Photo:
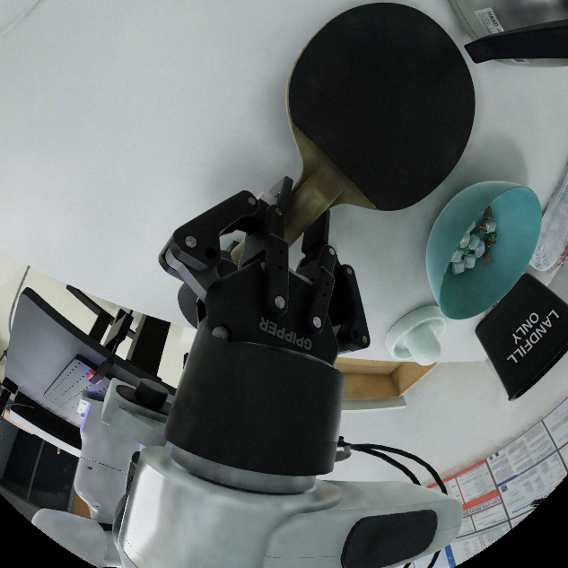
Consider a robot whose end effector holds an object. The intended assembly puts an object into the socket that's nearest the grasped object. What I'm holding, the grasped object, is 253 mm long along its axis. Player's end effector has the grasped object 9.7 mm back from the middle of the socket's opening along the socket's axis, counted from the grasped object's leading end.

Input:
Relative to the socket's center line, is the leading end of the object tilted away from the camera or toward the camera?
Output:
toward

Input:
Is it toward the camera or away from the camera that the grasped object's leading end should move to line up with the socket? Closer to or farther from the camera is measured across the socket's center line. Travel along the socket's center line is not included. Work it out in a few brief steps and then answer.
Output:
Leading end at (246, 265), socket at (236, 277)
Gap along the axis ≈ 9.7 mm
Pushed straight in, it lands at (239, 273)
Its miss has a component of 4.5 px away from the camera
Scale that way ≈ 0.64 px/mm
Offset = 4.5 / 0.64 = 7.0 mm
Final answer: toward

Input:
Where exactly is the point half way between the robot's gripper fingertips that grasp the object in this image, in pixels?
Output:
(300, 199)

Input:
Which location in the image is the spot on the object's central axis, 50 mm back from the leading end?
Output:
(289, 220)

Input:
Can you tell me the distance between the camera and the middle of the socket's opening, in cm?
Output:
20.5 cm

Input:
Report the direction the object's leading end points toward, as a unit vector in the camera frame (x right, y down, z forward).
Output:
[-0.66, 0.71, 0.26]

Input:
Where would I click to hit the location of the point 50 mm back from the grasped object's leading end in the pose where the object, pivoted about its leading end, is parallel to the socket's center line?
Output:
(289, 220)

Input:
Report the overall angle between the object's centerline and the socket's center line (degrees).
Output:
3°
